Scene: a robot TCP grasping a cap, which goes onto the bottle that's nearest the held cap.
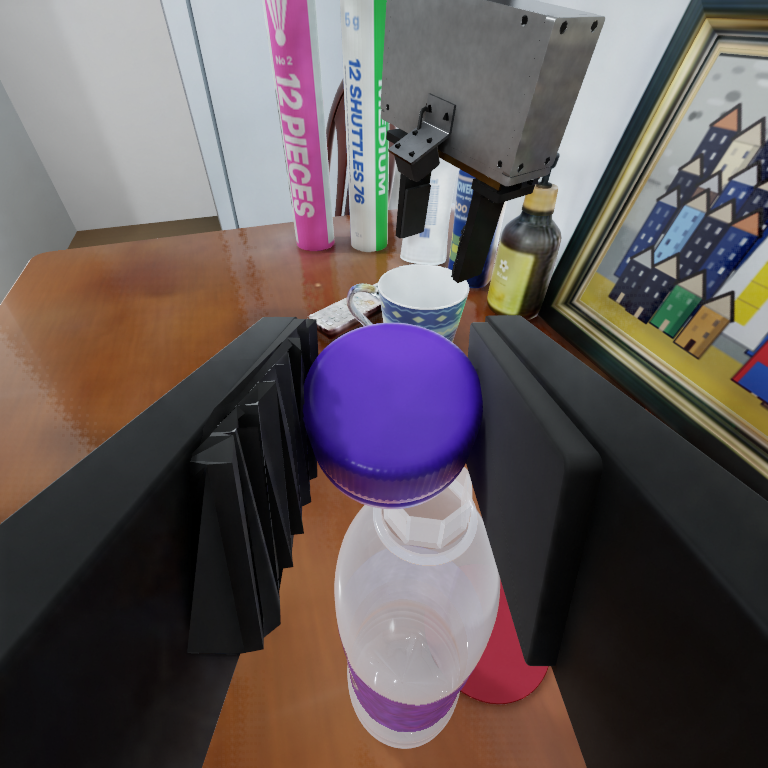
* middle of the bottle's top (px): [428, 483]
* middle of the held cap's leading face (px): [391, 433]
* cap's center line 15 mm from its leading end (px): [392, 392]
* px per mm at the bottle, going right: 3.7
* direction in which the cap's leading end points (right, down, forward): [0.00, 0.55, 0.84]
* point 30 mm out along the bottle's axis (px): [439, 405]
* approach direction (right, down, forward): [0.00, 0.74, 0.68]
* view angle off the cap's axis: 26°
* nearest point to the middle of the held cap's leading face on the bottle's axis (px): [440, 394]
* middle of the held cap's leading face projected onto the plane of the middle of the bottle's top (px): [389, 521]
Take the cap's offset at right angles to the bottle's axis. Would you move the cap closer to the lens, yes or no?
No
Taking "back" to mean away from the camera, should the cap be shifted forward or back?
back
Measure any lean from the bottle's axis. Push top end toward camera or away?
away
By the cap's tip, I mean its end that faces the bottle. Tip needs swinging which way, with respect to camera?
Toward the camera.
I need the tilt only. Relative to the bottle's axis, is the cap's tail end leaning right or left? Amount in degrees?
right, 1°
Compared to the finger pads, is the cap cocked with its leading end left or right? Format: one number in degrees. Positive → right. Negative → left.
-1
